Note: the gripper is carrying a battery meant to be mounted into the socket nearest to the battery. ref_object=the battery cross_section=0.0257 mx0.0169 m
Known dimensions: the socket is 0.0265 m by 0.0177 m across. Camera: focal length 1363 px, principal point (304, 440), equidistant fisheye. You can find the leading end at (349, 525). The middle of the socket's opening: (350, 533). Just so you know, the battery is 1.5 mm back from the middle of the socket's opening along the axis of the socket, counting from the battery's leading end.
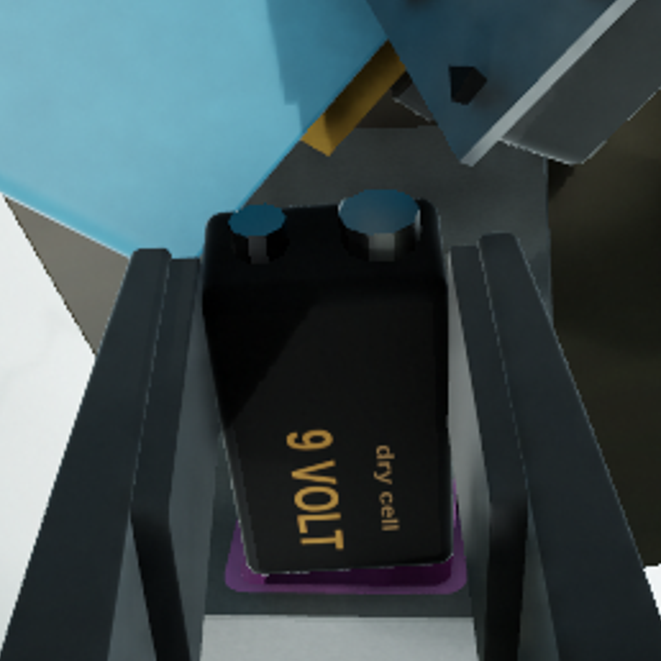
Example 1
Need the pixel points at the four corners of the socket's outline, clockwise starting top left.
(258, 485), (457, 485), (450, 586), (237, 584)

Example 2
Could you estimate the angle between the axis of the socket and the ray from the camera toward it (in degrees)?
45

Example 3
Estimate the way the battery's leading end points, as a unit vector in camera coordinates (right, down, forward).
[0.09, 0.71, 0.70]

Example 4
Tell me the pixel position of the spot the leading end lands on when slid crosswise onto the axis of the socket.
(348, 525)

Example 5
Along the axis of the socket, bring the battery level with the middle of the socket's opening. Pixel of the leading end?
(350, 533)

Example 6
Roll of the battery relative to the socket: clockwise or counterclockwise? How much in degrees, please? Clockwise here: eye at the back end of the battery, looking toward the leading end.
7° counterclockwise

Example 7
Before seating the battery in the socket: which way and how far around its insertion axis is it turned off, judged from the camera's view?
counterclockwise 7°

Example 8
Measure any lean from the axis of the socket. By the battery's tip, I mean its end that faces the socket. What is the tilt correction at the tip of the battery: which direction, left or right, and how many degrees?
Right, 2°

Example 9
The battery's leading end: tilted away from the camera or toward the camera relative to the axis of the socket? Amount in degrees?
4° away

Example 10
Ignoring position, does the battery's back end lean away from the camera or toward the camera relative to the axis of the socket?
Toward

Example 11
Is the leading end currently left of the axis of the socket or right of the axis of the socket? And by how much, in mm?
0 mm

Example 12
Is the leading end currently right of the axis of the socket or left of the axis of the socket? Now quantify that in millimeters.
0 mm
